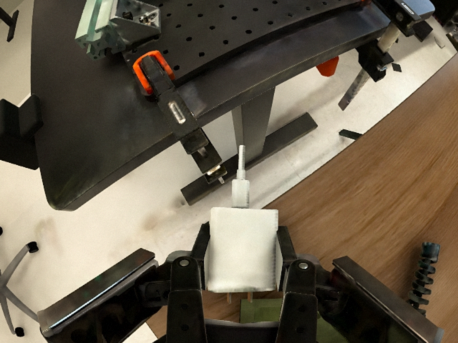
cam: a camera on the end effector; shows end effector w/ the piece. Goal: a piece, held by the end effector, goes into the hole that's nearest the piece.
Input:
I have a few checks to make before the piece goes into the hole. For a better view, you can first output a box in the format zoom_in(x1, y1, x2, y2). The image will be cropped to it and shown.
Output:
zoom_in(100, 73, 370, 343)
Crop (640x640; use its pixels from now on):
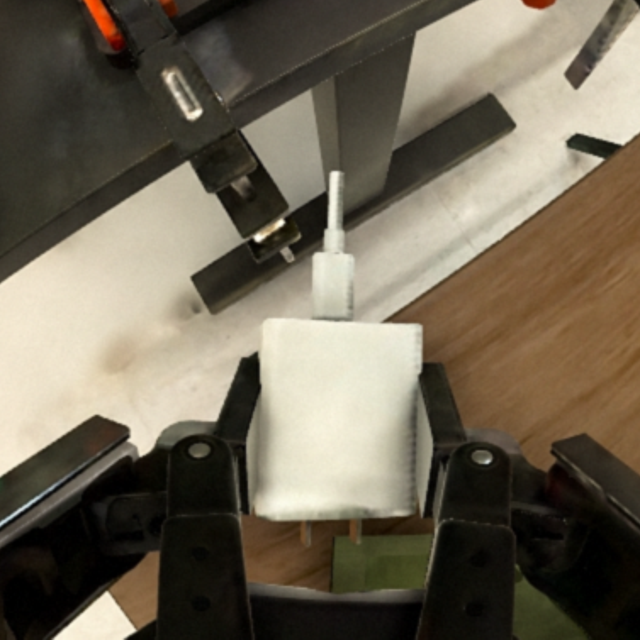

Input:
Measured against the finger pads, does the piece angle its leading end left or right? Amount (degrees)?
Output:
1° right

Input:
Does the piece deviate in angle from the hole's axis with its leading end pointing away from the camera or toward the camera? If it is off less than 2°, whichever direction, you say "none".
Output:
toward

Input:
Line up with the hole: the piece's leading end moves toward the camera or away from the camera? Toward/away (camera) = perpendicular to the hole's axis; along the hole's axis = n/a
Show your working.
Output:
Leading end at (330, 542), hole at (440, 570)
Gap along the axis ≈ 14.3 mm
Pushed straight in, it lands at (329, 591)
Its miss has a component of 22.7 px toward the camera
Scale that way ≈ 1.47 px/mm
Offset = 22.7 / 1.47 = 15.4 mm
Final answer: away

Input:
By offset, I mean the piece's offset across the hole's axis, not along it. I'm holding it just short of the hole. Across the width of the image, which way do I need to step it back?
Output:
To the right.

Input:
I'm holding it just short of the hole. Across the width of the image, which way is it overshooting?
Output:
To the left.

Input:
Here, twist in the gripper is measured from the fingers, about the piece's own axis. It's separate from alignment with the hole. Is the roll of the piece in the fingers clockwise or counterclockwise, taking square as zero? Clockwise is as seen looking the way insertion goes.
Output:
counterclockwise

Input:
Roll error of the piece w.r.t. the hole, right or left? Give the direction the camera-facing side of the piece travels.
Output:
right

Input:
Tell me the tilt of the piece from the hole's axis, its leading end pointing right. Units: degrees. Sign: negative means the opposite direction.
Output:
-1
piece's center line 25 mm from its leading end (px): (333, 447)
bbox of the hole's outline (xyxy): [362, 549, 527, 592]
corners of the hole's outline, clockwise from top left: (362, 556), (502, 549), (527, 581), (365, 592)
